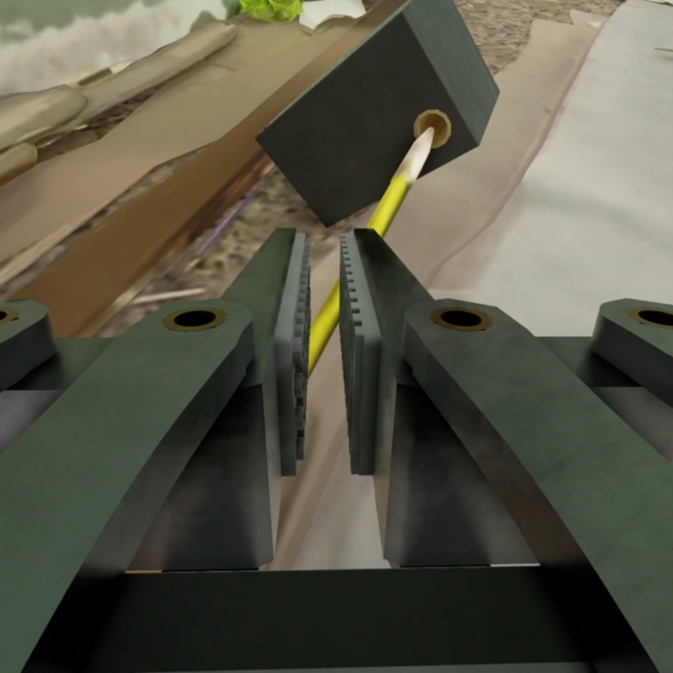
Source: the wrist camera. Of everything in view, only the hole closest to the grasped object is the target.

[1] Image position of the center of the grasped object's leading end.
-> (431, 129)

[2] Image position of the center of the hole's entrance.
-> (432, 129)

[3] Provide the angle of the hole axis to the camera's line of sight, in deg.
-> 27°

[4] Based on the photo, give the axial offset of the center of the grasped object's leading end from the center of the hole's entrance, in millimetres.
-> 0.8 mm

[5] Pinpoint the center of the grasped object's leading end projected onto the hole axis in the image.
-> (431, 130)

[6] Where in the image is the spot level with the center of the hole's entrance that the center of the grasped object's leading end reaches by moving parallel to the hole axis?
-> (431, 128)

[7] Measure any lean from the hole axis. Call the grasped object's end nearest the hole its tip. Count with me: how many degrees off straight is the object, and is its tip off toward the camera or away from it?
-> 15 degrees, toward the camera.

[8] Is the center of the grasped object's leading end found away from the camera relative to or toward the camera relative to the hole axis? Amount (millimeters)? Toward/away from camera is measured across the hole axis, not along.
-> toward, 0.2 mm

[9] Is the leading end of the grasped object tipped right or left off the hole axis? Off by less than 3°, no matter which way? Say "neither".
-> neither
